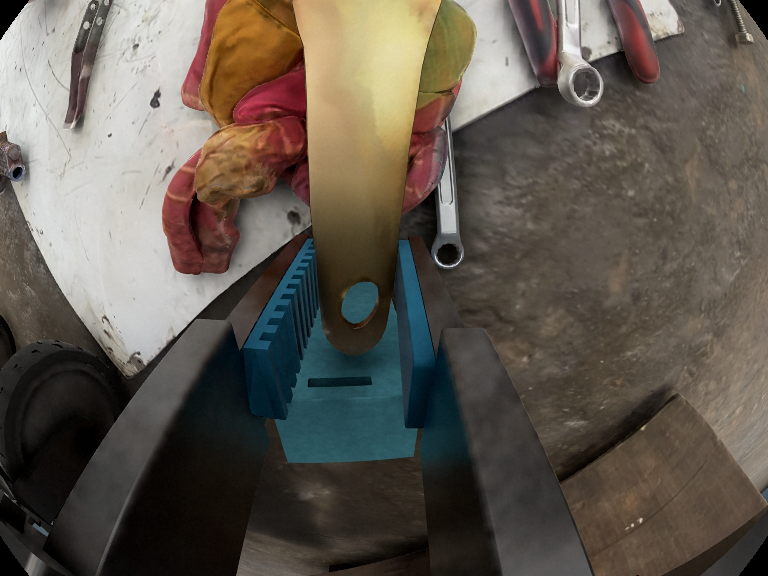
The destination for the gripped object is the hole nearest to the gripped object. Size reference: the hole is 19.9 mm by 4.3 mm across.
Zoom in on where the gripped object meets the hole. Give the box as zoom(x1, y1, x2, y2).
zoom(200, 100, 510, 410)
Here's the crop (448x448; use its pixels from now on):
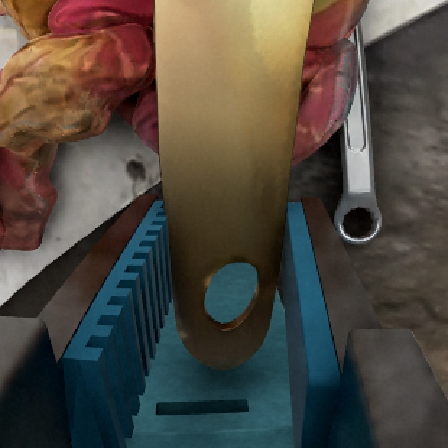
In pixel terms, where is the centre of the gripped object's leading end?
[223, 366]
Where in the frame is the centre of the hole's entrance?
[201, 407]
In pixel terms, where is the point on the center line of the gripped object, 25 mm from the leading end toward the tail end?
[222, 257]
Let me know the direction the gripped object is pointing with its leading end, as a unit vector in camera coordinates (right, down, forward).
[-0.04, 0.90, 0.44]
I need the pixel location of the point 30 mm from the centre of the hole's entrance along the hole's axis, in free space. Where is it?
[194, 281]
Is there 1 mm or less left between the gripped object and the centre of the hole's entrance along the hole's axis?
no
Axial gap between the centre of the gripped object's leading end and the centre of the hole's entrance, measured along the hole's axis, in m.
0.0090 m
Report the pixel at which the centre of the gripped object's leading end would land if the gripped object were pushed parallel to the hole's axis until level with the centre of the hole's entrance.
[224, 399]
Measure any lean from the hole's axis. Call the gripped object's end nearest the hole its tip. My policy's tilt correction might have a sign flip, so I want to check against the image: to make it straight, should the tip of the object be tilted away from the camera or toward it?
The tip should be tilted toward the camera.
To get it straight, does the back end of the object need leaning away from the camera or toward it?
Away from the camera
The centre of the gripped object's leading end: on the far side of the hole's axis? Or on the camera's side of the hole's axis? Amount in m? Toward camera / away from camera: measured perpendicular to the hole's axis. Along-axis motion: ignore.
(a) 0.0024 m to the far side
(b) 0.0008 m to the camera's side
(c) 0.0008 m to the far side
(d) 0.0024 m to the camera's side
a
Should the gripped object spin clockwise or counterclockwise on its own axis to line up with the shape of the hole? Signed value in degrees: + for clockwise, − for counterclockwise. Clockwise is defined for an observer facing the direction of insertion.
2
